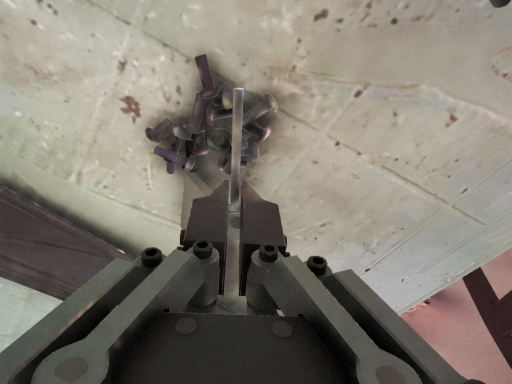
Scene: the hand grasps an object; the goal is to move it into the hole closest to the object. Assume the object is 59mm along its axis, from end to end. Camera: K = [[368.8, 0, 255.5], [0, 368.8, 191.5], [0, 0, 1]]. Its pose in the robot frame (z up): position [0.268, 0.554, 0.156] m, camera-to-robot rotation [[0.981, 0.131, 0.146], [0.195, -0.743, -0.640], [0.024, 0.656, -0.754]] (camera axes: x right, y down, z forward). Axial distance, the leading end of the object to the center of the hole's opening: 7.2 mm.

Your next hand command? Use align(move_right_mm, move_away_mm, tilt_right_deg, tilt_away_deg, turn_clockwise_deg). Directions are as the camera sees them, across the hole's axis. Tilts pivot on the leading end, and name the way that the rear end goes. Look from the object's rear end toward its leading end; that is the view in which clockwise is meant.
align(2.7, 0.6, 8, -1, 0)

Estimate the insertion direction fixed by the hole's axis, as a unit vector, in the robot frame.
[0.00, -1.00, 0.00]

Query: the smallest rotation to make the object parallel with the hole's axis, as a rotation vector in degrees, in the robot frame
[2, 0, -7]

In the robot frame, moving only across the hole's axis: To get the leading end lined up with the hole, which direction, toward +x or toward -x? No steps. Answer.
+x

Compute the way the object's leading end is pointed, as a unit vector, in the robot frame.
[0.13, -0.99, 0.03]
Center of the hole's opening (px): (237, 222)
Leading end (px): (233, 211)
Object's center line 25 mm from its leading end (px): (235, 166)
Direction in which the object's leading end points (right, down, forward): [-0.06, 0.78, 0.63]
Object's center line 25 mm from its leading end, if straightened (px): (243, 168)
